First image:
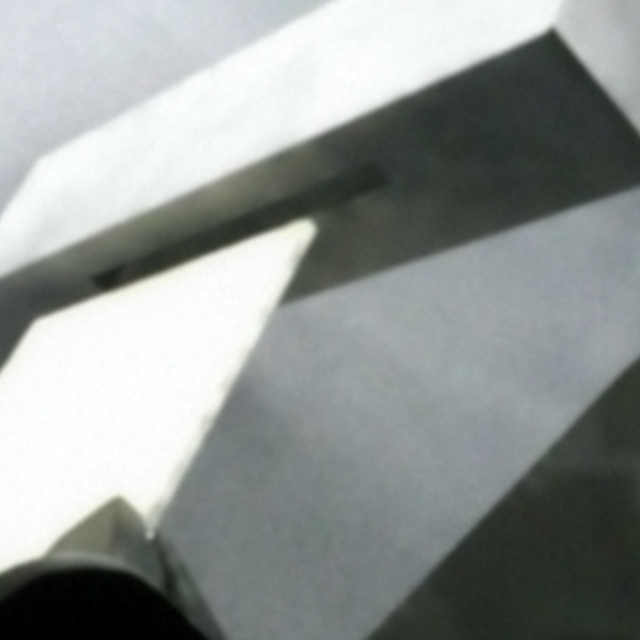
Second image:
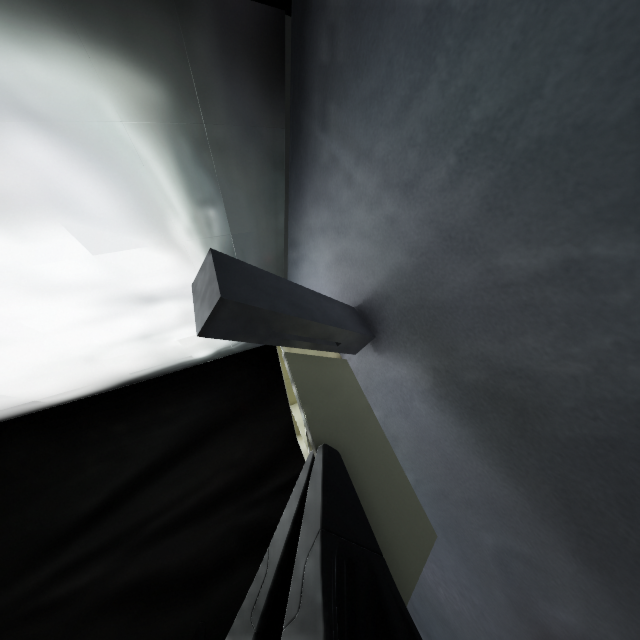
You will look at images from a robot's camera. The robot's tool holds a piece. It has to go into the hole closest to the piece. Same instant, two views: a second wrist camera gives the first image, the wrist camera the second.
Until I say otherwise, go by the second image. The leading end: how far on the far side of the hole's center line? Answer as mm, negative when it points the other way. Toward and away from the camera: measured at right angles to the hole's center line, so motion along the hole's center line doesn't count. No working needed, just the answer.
6.4
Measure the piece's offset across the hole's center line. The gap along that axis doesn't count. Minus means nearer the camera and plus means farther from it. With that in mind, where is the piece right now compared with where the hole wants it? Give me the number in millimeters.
+6.4 mm
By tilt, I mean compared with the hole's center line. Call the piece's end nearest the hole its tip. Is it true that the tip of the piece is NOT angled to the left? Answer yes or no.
yes
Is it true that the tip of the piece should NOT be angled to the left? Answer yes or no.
no
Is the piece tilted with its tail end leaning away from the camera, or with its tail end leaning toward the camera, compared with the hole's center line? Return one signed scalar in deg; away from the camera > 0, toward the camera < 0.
1.2
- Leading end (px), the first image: [162, 279]
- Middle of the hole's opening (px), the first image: [225, 235]
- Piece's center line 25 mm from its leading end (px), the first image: [92, 393]
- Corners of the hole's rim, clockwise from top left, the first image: [89, 277], [373, 160], [393, 183], [107, 295]
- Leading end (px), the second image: [318, 356]
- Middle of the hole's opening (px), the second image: [310, 340]
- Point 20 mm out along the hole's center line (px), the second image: [322, 363]
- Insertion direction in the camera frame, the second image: [-0.41, -0.72, 0.56]
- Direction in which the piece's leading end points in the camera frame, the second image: [-0.37, -0.75, 0.55]
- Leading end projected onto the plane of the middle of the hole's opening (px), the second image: [312, 344]
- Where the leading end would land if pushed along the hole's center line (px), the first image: [190, 229]
